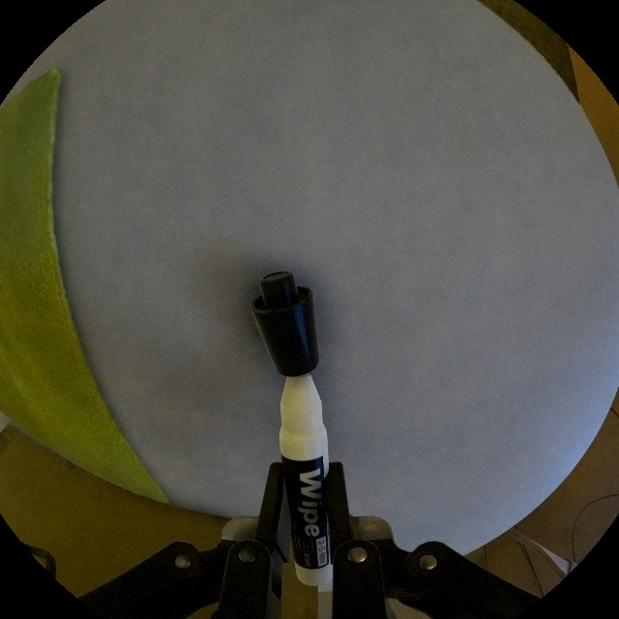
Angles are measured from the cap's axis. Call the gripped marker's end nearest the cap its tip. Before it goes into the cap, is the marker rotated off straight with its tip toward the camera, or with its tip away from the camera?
It's rotated with its tip away from the camera.

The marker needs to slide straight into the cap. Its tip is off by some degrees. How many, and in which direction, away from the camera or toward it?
26 degrees, away from the camera.

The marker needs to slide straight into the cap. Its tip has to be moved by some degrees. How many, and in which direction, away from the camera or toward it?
26 degrees, toward the camera.

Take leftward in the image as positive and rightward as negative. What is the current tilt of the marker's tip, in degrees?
-11°

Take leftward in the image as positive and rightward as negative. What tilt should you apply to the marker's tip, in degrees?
11°

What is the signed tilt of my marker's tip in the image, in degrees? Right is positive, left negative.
11°

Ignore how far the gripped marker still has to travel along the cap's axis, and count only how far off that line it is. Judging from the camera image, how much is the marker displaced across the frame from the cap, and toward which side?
0.7 mm toward the left

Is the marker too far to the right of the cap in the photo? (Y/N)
N
